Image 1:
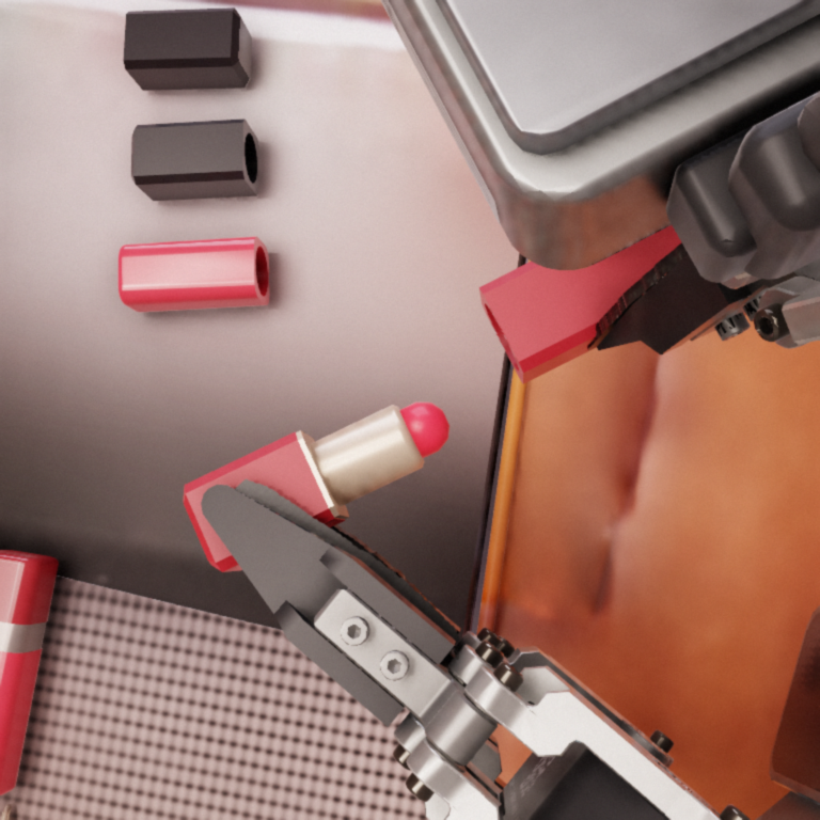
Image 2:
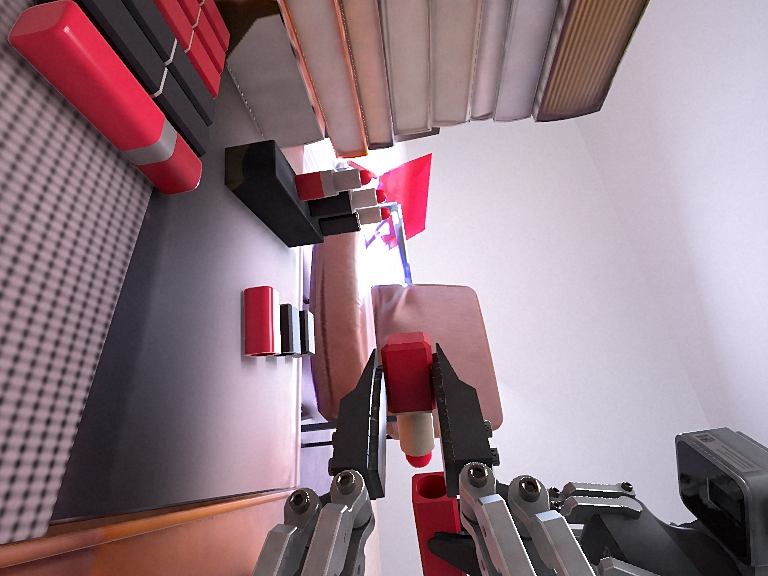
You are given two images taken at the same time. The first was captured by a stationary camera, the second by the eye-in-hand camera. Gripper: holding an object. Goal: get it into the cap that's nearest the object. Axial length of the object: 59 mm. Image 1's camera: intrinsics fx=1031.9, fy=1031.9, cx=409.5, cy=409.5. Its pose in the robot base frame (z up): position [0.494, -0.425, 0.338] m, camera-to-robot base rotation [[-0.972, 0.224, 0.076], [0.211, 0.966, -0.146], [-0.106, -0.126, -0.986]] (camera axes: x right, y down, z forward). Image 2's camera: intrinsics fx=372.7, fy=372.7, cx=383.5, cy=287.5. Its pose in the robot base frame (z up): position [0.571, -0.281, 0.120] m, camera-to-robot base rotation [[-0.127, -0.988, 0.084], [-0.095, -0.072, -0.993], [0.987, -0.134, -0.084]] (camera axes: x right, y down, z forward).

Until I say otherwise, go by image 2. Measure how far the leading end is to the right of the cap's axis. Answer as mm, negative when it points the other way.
-5

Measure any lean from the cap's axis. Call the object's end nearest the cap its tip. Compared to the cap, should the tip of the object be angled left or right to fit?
Right.

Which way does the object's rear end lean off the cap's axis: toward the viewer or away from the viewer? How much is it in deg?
away, 1 degree

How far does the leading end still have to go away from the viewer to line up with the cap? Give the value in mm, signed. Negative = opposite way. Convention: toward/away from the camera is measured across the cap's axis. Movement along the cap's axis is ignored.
9

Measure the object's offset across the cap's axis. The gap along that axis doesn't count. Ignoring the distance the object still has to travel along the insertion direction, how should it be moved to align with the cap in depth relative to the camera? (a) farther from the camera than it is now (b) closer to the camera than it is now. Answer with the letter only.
a
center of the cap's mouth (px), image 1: (501, 337)
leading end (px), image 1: (445, 417)
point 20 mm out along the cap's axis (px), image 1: (420, 378)
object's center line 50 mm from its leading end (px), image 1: (242, 514)
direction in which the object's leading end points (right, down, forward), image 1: [0.90, -0.43, -0.01]
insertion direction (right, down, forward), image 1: [0.89, -0.45, -0.04]
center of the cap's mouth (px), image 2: (433, 486)
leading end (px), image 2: (419, 464)
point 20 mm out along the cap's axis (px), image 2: (427, 448)
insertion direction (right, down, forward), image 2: [0.15, 0.98, 0.16]
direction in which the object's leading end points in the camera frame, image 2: [0.12, 0.98, 0.14]
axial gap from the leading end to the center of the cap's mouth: 19 mm
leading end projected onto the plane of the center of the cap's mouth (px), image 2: (425, 501)
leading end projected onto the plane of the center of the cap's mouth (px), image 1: (521, 379)
